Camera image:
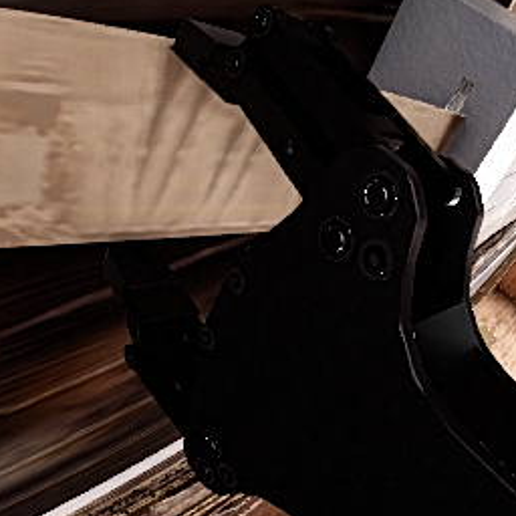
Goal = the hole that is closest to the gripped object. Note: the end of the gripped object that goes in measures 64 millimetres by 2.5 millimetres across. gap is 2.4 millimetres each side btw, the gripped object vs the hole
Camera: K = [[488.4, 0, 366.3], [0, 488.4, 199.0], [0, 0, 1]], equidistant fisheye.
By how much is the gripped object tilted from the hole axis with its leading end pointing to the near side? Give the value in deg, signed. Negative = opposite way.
-4
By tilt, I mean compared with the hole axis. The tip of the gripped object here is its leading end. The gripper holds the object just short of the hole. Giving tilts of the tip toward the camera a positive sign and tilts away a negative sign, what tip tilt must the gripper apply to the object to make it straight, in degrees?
+4°
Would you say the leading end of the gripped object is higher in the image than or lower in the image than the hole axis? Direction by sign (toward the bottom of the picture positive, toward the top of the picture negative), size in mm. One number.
15.0
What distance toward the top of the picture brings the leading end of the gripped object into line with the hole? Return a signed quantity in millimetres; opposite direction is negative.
15.0
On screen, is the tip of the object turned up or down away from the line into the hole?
down
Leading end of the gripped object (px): (431,170)
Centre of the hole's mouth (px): (437,136)
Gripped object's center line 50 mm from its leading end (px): (370,165)
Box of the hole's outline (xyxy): [404, 76, 474, 191]
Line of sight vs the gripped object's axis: 30 deg
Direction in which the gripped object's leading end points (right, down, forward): [0.61, -0.01, 0.79]
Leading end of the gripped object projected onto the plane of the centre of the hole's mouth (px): (442,165)
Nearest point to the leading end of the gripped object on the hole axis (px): (426,139)
